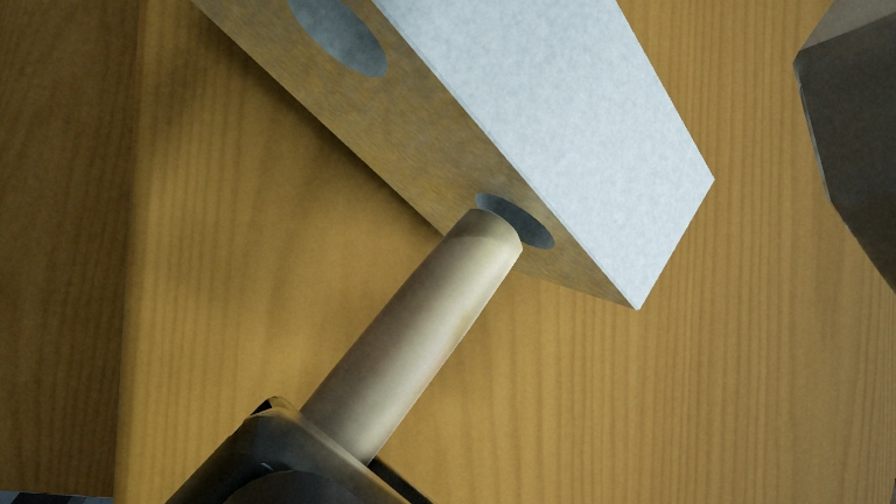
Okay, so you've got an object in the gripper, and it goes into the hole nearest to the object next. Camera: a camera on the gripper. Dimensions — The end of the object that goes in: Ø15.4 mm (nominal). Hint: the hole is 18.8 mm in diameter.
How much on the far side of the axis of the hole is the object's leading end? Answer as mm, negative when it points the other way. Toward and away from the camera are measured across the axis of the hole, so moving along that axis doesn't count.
0
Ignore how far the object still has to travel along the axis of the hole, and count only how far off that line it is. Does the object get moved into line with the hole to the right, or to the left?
right
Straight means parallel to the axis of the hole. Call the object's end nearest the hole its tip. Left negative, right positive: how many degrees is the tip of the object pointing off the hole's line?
4°
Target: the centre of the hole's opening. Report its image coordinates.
[513, 222]
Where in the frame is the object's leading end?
[500, 223]
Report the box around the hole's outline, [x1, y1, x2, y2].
[474, 193, 555, 249]
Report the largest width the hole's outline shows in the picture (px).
94 px
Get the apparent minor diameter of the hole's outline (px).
29 px
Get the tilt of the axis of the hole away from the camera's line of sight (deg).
72°
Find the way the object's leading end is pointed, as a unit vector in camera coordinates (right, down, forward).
[0.61, -0.76, 0.21]
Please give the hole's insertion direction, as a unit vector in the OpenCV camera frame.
[0.55, -0.81, 0.20]
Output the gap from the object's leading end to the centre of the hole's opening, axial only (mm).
2 mm
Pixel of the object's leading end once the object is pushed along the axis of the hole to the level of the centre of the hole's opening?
[505, 216]
